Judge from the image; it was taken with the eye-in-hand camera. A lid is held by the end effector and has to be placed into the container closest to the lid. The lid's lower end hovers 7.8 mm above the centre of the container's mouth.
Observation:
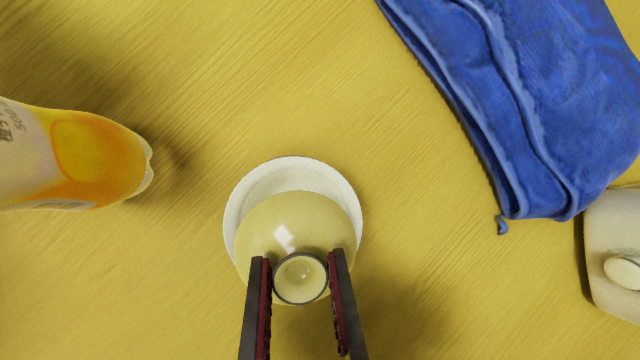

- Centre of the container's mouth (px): (295, 225)
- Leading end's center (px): (297, 249)
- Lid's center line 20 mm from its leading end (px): (299, 267)
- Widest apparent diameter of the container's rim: 136 px
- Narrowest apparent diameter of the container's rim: 132 px
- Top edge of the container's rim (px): (295, 157)
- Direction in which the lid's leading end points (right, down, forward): [-0.14, -0.17, 0.97]
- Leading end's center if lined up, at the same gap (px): (295, 228)
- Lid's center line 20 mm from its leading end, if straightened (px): (298, 261)
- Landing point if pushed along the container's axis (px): (297, 245)

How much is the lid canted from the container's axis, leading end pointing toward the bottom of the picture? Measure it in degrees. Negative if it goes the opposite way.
-9

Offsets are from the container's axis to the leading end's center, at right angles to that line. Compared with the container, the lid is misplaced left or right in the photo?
Right

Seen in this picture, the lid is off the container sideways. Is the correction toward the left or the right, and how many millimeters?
Toward the left, 1.3 mm

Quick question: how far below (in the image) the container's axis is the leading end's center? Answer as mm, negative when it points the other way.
+13.1

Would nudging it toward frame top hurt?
No
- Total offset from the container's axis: 13.2 mm
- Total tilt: 9°
